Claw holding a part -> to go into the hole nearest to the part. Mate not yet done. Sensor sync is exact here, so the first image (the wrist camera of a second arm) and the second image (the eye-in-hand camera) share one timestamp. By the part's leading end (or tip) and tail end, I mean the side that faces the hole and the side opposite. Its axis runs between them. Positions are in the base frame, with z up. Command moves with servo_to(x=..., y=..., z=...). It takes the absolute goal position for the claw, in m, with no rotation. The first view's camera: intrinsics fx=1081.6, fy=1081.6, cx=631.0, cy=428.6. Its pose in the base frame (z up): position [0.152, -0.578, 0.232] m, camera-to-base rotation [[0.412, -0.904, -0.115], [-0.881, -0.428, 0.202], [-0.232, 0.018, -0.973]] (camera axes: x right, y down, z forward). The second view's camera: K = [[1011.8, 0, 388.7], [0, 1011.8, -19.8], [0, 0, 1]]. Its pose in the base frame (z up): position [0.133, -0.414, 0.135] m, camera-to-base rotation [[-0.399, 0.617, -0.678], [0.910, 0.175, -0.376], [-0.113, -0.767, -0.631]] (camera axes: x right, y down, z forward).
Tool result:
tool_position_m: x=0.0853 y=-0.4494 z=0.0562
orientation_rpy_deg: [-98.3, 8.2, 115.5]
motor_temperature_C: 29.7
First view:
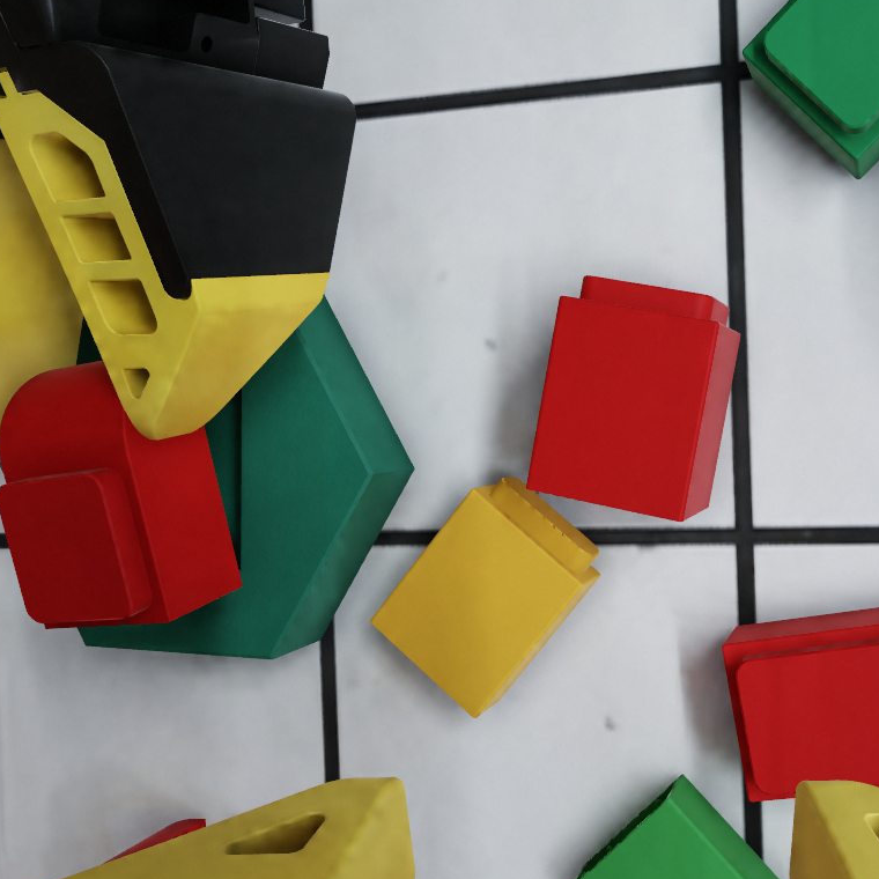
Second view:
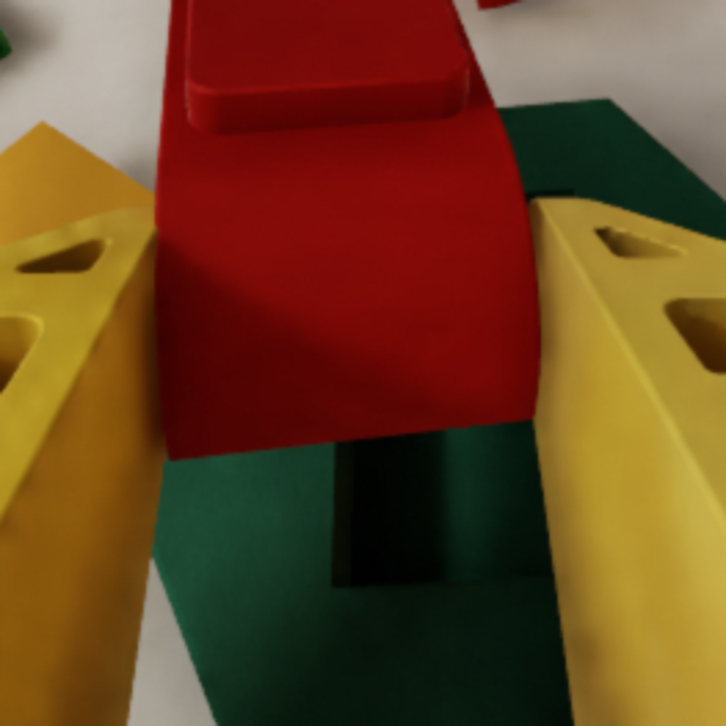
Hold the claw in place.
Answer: servo_to(x=0.0853, y=-0.4494, z=0.0562)
